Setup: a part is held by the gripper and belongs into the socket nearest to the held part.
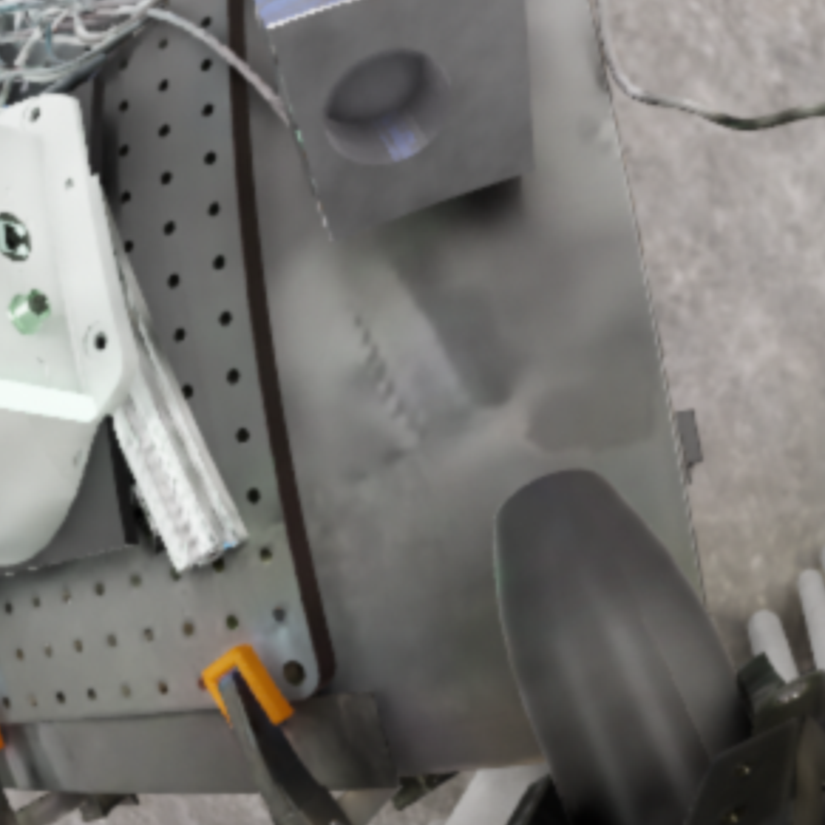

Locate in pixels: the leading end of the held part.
(549, 500)
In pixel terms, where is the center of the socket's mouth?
(388, 108)
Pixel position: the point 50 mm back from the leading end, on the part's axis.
(645, 725)
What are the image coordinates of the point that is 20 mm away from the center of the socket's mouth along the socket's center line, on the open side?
(407, 138)
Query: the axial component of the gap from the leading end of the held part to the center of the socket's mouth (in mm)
146 mm
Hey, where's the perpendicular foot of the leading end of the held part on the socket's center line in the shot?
(603, 457)
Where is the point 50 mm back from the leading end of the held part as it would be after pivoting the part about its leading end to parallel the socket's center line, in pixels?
(668, 714)
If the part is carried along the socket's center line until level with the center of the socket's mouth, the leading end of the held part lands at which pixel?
(355, 140)
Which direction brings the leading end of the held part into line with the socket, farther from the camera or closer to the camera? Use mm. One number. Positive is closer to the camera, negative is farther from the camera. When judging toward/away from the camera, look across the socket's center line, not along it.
+4
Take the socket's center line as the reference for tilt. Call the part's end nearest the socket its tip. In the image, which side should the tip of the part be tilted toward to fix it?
Left
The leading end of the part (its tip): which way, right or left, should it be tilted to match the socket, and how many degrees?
Left, 5°
